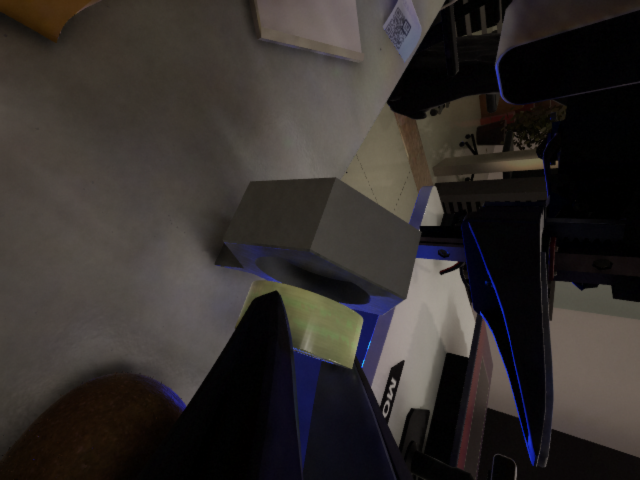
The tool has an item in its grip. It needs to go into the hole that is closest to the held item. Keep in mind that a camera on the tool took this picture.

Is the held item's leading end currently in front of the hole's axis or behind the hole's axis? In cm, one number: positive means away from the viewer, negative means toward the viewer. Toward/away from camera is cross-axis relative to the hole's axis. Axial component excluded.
-0.6

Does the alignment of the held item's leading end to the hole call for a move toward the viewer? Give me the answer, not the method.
no

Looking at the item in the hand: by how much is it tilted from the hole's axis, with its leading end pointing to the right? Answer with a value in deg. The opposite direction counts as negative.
0

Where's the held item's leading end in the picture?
(307, 302)

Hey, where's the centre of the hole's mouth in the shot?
(311, 282)

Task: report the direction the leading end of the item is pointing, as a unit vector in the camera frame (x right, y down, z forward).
[0.30, -0.88, 0.36]

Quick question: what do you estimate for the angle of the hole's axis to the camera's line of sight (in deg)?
78

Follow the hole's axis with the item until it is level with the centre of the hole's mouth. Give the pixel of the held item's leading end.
(314, 280)

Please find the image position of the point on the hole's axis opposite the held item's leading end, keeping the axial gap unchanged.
(304, 304)
